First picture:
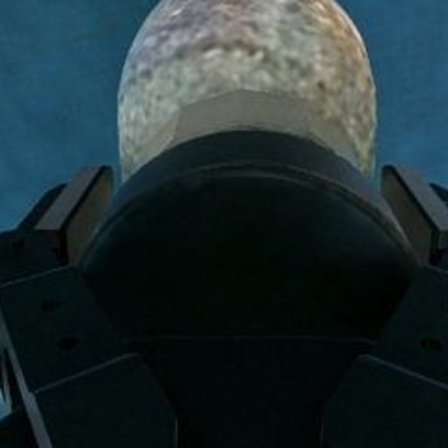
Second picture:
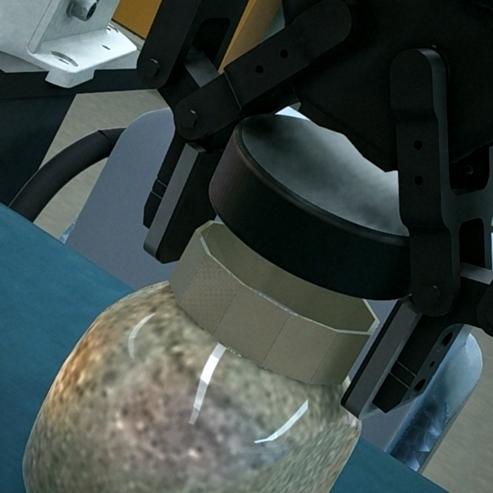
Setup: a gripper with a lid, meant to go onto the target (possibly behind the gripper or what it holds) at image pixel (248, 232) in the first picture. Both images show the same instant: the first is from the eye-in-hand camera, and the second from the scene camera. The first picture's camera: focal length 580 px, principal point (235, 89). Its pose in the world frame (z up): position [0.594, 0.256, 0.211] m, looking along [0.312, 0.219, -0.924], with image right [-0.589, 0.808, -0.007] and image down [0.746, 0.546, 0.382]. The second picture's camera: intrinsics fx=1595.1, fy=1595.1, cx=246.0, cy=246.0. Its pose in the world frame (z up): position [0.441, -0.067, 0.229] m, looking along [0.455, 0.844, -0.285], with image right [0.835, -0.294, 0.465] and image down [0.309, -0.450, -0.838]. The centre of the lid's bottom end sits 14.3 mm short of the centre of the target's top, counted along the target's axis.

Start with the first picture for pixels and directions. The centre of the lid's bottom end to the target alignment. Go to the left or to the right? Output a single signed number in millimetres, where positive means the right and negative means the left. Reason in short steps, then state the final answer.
Leading end at (247, 275), target at (248, 232)
Gap along the axis ≈ 14.3 mm
Pushed straight on, it lands at (247, 234)
Its miss has a component of 2.0 px to the left
Scale that way ≈ 4.3 px/mm
Offset = 2.0 / 4.3 = 0.5 mm
So: 0.5

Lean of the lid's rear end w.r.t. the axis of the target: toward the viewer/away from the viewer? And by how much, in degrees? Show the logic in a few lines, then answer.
Leading end at (247, 275)
10 mm back along its center line: (248, 304)
If it were straight, that would be at (248, 310)
The difference has a component of 5.8 px toward the viewer
At about 4.03 px/mm, that's 5.8 / 4.03 = 1.4 mm
Its rear end leans asin(1.4 / 10) = 8° that way, so its leading end points away from the viewer
So: Toward, 8°
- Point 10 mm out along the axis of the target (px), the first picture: (249, 261)
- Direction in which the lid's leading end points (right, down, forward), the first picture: [0.01, -0.24, 0.97]
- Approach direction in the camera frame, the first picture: [0.01, -0.38, 0.92]
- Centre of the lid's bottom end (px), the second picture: (314, 234)
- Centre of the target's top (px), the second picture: (288, 276)
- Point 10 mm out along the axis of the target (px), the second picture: (305, 246)
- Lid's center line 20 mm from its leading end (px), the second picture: (344, 174)
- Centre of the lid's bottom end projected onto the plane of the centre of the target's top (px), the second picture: (290, 277)
